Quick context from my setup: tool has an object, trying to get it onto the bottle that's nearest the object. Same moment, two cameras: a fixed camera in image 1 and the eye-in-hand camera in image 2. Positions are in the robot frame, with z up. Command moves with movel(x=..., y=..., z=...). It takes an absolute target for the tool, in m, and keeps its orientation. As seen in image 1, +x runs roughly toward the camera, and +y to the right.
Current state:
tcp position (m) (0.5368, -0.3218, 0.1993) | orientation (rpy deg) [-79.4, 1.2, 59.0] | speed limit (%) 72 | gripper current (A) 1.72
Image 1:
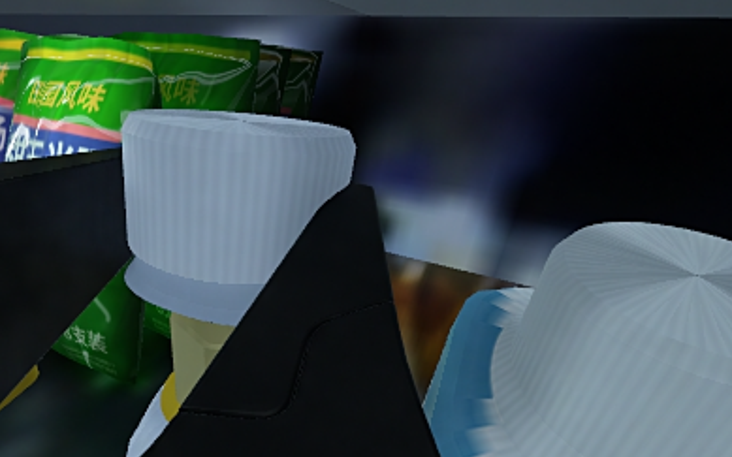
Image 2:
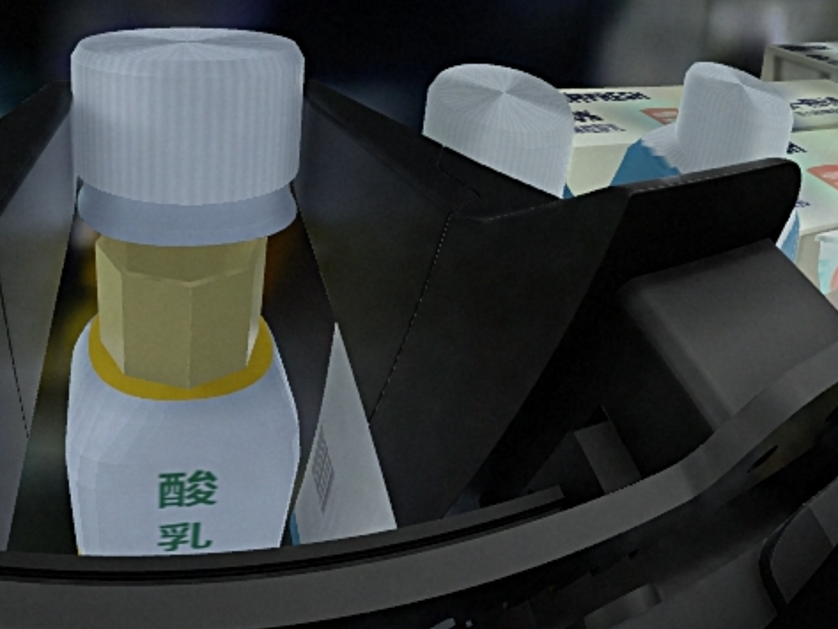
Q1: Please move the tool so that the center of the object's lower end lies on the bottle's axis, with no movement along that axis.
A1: movel(x=0.5322, y=-0.3191, z=0.1993)
